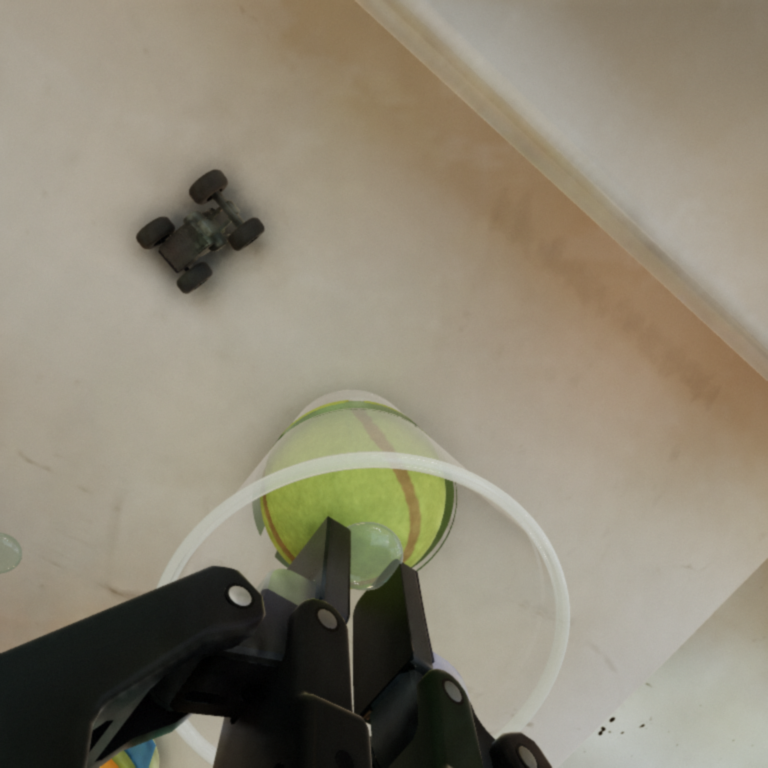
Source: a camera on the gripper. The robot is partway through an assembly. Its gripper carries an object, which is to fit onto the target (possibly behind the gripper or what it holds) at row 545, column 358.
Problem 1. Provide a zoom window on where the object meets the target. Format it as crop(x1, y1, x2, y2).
crop(290, 470, 430, 610)
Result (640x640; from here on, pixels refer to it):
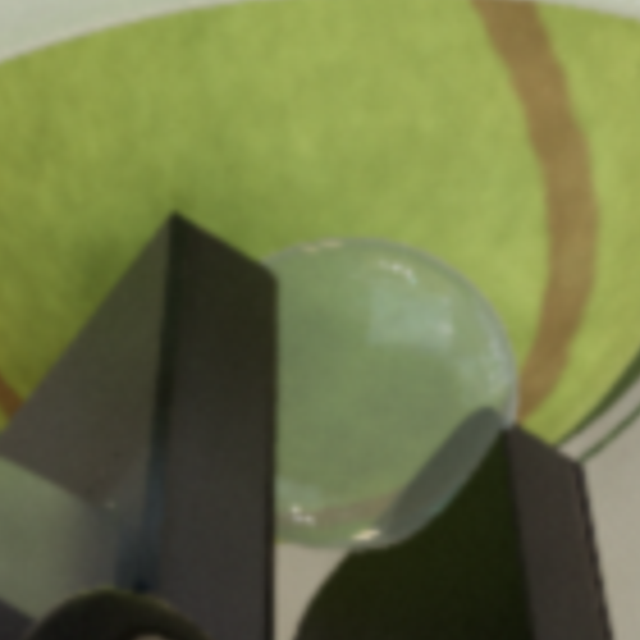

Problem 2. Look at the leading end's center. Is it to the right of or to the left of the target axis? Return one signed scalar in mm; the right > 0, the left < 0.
1.9

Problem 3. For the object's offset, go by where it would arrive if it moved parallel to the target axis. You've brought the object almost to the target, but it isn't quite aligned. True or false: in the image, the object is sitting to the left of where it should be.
False

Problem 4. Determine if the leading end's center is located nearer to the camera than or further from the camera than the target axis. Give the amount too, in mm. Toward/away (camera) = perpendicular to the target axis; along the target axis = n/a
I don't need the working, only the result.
2.1 mm nearer

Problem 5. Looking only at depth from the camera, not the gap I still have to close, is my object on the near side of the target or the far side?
It's on the near side.

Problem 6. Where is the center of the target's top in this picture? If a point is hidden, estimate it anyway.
(313, 343)

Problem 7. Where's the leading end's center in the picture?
(346, 366)

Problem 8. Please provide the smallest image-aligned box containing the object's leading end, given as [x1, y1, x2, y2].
[186, 225, 504, 504]

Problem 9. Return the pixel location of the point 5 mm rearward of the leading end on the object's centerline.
(349, 414)

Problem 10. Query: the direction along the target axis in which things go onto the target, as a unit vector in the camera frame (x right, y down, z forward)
[-0.10, -0.30, 0.95]

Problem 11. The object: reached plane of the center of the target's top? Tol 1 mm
No

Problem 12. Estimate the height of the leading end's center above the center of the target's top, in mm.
5.9

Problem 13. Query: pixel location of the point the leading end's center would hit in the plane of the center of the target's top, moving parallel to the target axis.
(340, 312)
